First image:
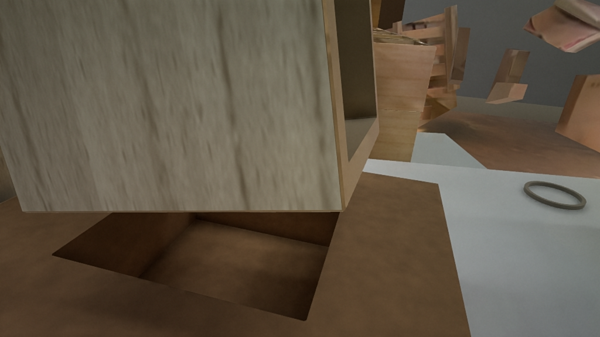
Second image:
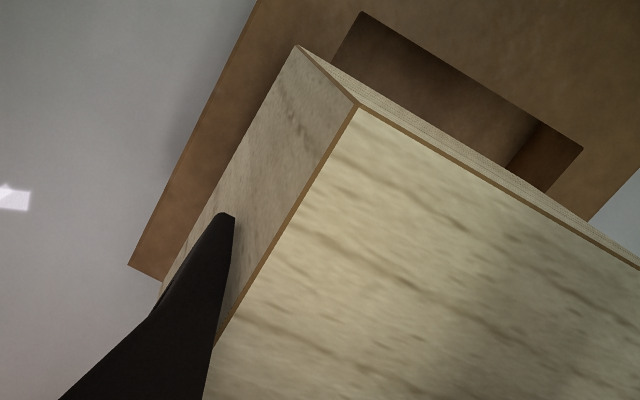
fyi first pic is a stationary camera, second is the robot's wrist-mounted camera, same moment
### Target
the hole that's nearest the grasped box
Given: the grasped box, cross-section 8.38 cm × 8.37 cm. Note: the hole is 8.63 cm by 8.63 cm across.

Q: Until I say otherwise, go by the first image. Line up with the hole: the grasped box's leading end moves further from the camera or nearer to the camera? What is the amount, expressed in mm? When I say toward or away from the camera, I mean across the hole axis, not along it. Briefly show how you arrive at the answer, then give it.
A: The first image: leading end at [240, 164], hole at [229, 212]
The second image: leading end at [345, 234], hole at [401, 185]
Let g be the gap along the axis, d the offset away from the first image's camera, and s the offset to the right in the first image
s ≈ 4.4 mm
In the first image it looks 15.7 mm out along the axis: 0.85 g + 0.53 d - 0.01 s = 15.7
In the second image it looks -18.6 mm across the axis (right is positive): 0.98 d - 0.22 s = -18.6
Solving: g = 29.7 mm, d = -18.0 mm
So: 18.0 mm further

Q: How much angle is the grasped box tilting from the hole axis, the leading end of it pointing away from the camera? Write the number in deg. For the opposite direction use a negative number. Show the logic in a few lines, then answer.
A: If it were straight, the grasped box would be seen about 66° from end-on
It's seen about 78° from end-on
Its rear end leans 78 - 66 = 12° further from the camera, so its leading end points nearer to the camera
So: -12

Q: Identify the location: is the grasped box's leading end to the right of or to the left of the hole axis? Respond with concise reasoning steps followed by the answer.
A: Leading end at [240, 164], hole at [229, 212]
Gap along the axis ≈ 29.9 mm
Pushed straight in, it lands at [241, 238]
Its miss has a component of 11.4 px to the right
Scale that way ≈ 2.62 px/mm
Offset = 11.4 / 2.62 = 4.4 mm
So: right

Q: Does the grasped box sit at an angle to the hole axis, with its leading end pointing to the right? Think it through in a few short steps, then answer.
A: Leading end at [240, 164]
30 mm back along its center line: [225, 70]
If it were straight, that would be at [239, 71]
The difference has a component of 14.2 px to the left
At about 3.38 px/mm, that's 14.2 / 3.38 = 4.2 mm
Its rear end leans asin(4.2 / 30) = 8° that way, so its leading end points to the right
So: yes

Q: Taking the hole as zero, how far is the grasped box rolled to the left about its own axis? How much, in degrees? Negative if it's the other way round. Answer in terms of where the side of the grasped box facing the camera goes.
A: 1

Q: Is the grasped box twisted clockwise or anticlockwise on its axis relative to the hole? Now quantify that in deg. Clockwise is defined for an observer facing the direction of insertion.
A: 1° clockwise
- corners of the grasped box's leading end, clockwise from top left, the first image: [21, 213], [200, 145], [379, 133], [345, 213]
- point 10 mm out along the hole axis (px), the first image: [229, 191]
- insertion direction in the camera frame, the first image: [-0.06, 0.91, 0.42]
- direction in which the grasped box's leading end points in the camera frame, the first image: [0.12, 0.96, 0.24]
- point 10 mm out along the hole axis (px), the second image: [402, 198]
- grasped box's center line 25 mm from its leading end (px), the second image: [361, 271]
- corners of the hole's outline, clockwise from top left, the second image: [360, 9], [584, 148], [433, 320], [239, 218]
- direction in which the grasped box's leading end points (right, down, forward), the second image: [-0.14, -0.35, 0.93]
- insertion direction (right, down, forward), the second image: [0.09, -0.46, 0.88]
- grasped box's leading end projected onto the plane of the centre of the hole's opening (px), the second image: [349, 190]

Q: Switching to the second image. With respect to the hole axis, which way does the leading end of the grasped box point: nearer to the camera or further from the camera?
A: further
